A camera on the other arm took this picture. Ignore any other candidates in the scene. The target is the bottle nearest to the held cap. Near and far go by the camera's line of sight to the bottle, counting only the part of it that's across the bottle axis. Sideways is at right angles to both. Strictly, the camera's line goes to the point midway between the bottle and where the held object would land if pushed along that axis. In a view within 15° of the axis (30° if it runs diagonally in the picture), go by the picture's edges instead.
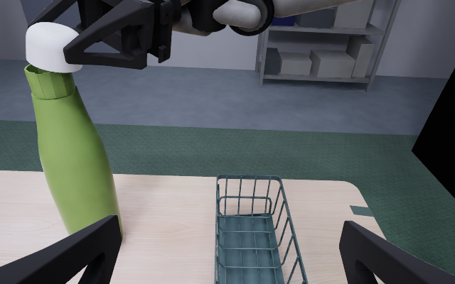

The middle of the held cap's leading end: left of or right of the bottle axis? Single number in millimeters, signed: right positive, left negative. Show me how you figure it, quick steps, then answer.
Lower end at (55, 61), bottle at (47, 66)
Gap along the axis ≈ 8.4 mm
Pushed straight on, it lands at (58, 70)
Its miss has a component of 9.2 px right
Scale that way ≈ 1.22 px/mm
Offset = 9.2 / 1.22 = 7.5 mm
So: +7.5
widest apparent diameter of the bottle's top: 45 px
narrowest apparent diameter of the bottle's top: 13 px
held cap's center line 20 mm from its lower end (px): (56, 40)
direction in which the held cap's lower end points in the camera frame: [-0.33, 0.80, 0.50]
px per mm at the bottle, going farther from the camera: 0.3
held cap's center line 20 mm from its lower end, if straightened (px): (48, 38)
